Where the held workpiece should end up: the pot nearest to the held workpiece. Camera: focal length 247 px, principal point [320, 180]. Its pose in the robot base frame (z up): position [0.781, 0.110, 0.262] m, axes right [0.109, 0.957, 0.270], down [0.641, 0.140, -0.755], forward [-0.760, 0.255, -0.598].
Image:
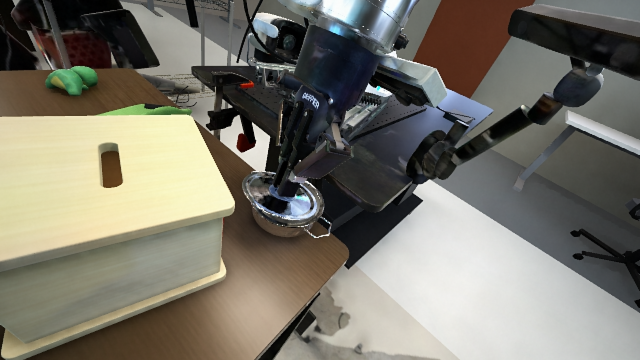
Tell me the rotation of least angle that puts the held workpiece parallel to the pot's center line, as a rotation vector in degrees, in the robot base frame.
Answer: [10, 10, 0]
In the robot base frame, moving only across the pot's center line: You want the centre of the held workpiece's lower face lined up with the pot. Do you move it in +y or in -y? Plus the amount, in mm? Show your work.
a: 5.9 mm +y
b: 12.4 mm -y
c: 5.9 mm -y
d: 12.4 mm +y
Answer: Move right ≈ 10.2 mm, along [0.17, 0.98, 0.00]
Move away from the camera ≈ 14.3 mm, along [-0.98, 0.17, 0.00]
y: 10.2 × 0.98 + 14.3 × 0.17 = 12.4 mm
Final answer: d
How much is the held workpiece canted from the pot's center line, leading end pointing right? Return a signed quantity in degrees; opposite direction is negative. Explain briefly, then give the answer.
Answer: Leading end at [281, 194]
10 mm back along its center line: [283, 188]
If it were straight, that would be at [282, 188]
The difference has a component of 1.1 px right
At about 0.82 px/mm, that's 1.1 / 0.82 = 1.3 mm
Its top leans asin(1.3 / 10) = 7° that way, so its leading end points left
Final answer: -7
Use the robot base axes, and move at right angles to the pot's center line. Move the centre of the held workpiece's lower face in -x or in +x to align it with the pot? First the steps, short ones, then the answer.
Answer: Move right ≈ 10.2 mm, along [0.17, 0.98, 0.00]
Move away from the camera ≈ 14.3 mm, along [-0.98, 0.17, 0.00]
x: 10.2 × 0.17 + 14.3 × -0.98 = -12.3 mm
Final answer: -x
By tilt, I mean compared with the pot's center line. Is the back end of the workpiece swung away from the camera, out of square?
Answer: Yes
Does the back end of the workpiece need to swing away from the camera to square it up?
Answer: No
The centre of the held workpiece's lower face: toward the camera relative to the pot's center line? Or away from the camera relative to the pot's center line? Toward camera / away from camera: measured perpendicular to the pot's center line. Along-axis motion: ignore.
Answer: toward
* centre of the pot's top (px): [288, 197]
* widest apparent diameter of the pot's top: 76 px
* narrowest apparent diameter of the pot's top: 52 px
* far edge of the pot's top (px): [293, 175]
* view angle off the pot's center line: 47°
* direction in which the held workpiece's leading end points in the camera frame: [-0.41, 0.82, 0.41]
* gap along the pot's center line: 14.8 mm
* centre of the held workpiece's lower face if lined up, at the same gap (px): [290, 189]
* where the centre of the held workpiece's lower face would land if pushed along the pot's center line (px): [279, 203]
